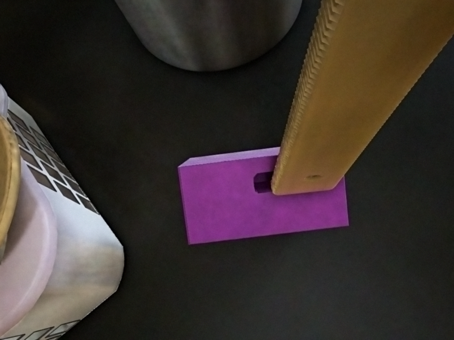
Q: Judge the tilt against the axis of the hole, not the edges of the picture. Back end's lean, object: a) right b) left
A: b
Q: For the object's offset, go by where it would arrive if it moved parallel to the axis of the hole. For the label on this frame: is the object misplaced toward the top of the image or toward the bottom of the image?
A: Bottom
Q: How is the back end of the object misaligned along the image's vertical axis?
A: Tilted up
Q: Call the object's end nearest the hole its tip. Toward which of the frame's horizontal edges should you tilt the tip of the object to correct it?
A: Toward the top edge
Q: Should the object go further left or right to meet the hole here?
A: left
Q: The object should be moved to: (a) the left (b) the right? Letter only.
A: a
